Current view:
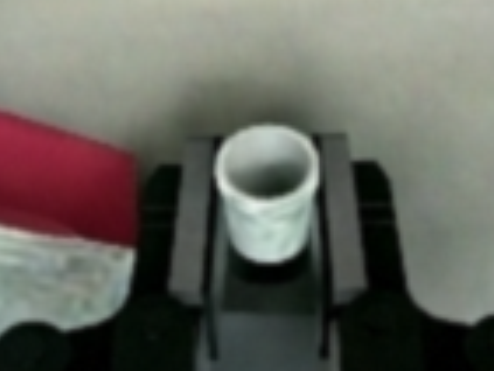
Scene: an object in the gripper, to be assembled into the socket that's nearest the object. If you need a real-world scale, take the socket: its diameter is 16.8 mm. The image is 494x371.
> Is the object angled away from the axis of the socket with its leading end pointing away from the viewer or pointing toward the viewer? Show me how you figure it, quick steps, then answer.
If it were straight, the object would be seen about 55° from end-on
It's seen about 33° from end-on
Its tail end leans 55 - 33 = 22° toward the viewer, so its leading end points away from the viewer
Answer: Away

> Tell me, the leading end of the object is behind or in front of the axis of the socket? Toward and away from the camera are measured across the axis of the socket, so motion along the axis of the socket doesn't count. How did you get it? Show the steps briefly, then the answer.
Leading end at [269, 233], socket at [268, 259]
Gap along the axis ≈ 10.2 mm
Pushed straight in, it lands at [269, 275]
Its miss has a component of 16.5 px toward the viewer
Scale that way ≈ 3.07 px/mm
Offset = 16.5 / 3.07 = 5.4 mm
Answer: In front

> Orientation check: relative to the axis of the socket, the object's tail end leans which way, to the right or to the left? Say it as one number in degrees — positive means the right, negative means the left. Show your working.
Leading end at [269, 233]
20 mm back along its center line: [267, 169]
If it were straight, that would be at [268, 140]
The difference has a component of 1.4 px to the left
At about 5.86 px/mm, that's 1.4 / 5.86 = 0.2 mm
Its tail end leans asin(0.2 / 20) = 1° that way, so its leading end points to the right
Answer: -1
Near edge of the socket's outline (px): [268, 285]
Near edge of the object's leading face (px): [269, 266]
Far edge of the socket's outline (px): [267, 235]
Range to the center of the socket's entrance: 17.8 cm
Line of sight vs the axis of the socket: 53°
